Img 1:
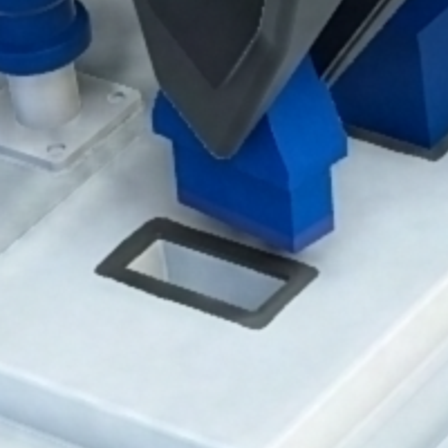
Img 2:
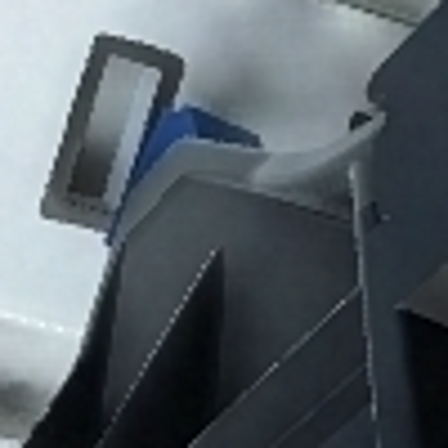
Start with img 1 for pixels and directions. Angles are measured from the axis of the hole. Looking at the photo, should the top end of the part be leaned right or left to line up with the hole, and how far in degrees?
Left, 3°

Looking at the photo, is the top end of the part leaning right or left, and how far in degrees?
Right, 3°

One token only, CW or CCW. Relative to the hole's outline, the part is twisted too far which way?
CW

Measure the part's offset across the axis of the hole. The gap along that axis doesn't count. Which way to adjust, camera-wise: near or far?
Near.

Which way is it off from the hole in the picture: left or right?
Right

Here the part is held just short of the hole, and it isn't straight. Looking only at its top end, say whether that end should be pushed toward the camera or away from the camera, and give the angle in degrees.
Toward the camera, 3°
